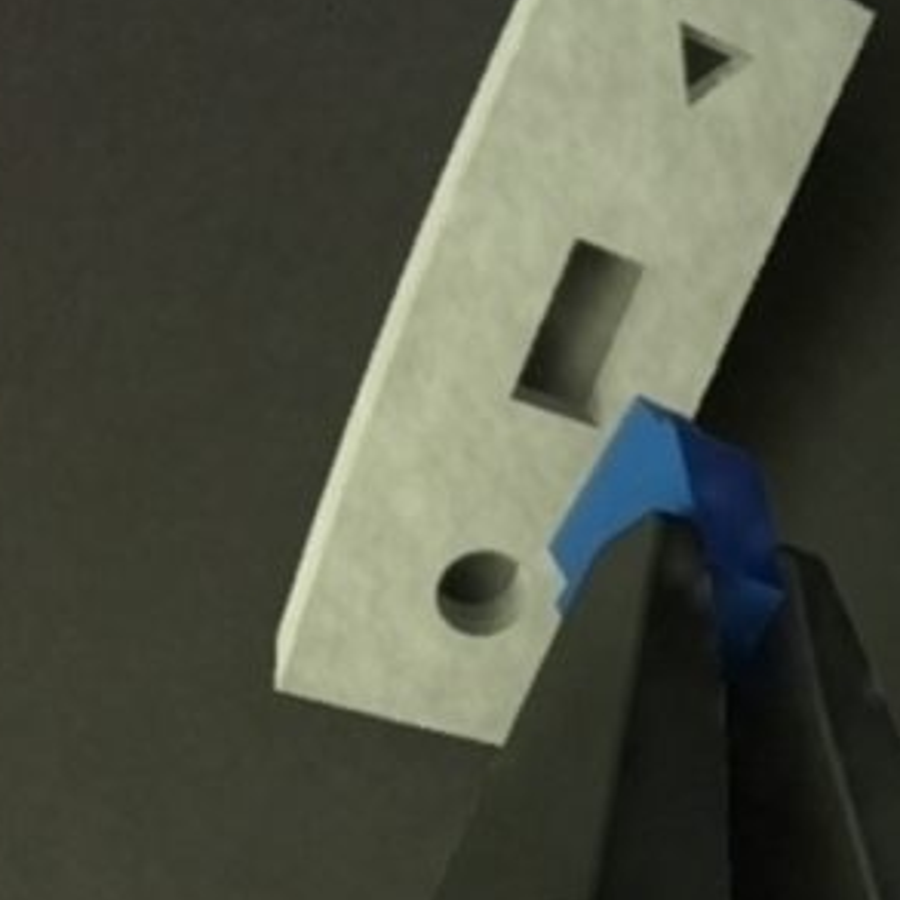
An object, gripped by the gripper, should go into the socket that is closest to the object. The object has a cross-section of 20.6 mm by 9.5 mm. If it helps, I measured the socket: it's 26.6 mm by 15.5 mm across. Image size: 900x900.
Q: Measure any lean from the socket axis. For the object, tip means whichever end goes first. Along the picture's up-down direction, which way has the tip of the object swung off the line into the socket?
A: Upward
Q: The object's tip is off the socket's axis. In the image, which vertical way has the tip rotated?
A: Up
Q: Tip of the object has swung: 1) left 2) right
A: 1
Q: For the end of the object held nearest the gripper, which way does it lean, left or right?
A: right
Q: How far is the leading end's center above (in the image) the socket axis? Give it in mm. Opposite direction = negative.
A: 1
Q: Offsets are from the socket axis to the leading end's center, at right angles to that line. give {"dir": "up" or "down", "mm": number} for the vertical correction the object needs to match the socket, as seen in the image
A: {"dir": "down", "mm": 1}
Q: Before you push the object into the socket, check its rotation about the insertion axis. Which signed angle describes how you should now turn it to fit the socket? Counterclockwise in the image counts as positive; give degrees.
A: +6°
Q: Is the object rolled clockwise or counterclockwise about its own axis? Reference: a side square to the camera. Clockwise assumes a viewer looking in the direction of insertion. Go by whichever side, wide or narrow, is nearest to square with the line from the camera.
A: Counterclockwise
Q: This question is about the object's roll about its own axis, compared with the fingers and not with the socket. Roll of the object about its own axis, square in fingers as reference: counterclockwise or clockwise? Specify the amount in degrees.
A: Clockwise, 5°
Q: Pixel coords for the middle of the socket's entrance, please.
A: [588, 335]
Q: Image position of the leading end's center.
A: [617, 483]
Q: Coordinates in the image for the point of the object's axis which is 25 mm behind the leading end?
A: [715, 620]
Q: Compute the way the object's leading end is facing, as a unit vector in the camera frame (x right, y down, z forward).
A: [-0.37, -0.49, 0.79]
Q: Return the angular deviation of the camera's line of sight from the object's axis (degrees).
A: 33°
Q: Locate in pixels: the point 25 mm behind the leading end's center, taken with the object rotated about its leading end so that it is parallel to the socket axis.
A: [691, 592]
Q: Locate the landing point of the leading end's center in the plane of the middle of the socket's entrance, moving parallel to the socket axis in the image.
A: [517, 333]
